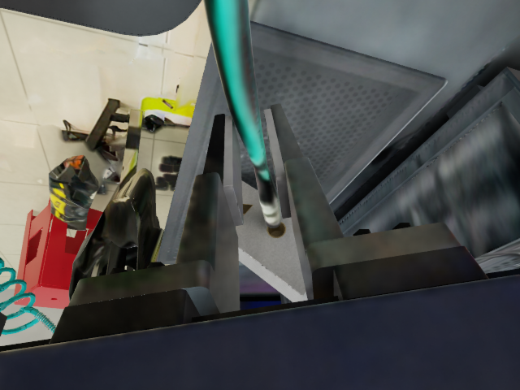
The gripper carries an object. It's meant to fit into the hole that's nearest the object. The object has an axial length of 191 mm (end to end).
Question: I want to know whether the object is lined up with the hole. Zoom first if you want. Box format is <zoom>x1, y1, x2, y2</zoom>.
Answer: <zoom>230, 160, 330, 260</zoom>
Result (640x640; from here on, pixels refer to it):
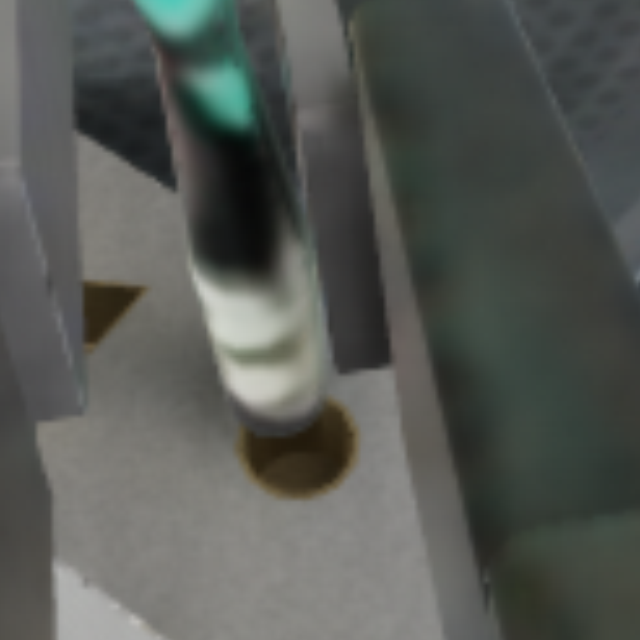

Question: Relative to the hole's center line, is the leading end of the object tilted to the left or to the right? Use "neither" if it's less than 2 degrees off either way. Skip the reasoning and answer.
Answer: neither

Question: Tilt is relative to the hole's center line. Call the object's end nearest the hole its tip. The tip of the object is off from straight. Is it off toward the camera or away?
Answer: away

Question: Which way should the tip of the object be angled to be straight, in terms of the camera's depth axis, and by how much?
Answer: Toward the camera, 2°

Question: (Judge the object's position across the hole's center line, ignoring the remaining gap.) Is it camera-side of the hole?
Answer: No.

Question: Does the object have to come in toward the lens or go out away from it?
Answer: in

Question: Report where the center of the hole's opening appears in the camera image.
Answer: x=297, y=442

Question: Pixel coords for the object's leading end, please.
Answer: x=276, y=391

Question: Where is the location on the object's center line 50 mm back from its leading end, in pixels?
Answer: x=239, y=141

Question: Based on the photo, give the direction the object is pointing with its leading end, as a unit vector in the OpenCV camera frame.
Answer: [0.10, 0.50, 0.86]

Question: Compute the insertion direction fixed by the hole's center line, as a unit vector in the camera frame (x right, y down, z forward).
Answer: [0.08, 0.53, 0.84]

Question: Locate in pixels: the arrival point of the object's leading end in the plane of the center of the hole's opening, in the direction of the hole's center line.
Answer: x=279, y=416

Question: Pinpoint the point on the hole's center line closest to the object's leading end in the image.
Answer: x=295, y=418

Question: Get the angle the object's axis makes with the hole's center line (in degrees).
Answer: 2 degrees
